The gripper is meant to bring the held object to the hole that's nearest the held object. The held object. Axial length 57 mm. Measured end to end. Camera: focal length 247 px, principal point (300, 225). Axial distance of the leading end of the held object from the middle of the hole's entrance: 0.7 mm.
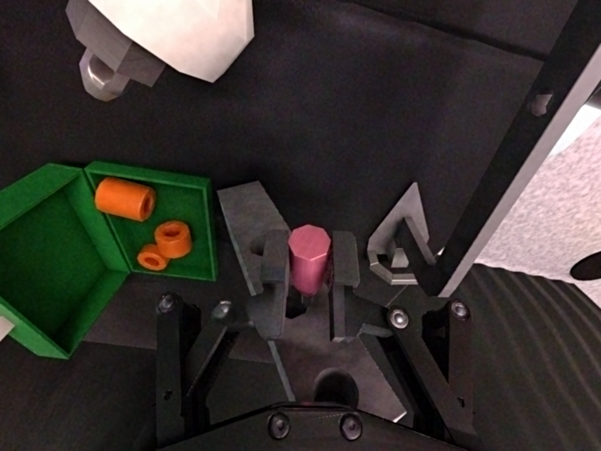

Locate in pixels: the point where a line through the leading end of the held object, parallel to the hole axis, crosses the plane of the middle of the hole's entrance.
(307, 305)
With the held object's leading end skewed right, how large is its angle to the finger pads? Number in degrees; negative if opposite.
0
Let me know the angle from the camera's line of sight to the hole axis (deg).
31
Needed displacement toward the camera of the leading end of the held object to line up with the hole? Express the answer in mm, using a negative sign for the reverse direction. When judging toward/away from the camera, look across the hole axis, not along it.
-3.1
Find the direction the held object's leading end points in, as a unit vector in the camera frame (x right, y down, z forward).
[0.01, 0.63, 0.78]
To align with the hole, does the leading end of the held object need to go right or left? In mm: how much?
8.3 mm left
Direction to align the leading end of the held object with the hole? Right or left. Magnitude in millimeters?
8.3 mm left
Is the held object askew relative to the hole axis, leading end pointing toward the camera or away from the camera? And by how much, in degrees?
9° away
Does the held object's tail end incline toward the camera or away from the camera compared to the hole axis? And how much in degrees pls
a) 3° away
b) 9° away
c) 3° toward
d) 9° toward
d
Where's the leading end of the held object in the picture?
(307, 305)
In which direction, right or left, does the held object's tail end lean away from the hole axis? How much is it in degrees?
0°
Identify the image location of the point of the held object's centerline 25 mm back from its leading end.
(307, 283)
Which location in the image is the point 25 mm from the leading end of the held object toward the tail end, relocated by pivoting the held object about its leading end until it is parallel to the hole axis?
(307, 275)
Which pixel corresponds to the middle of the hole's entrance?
(291, 301)
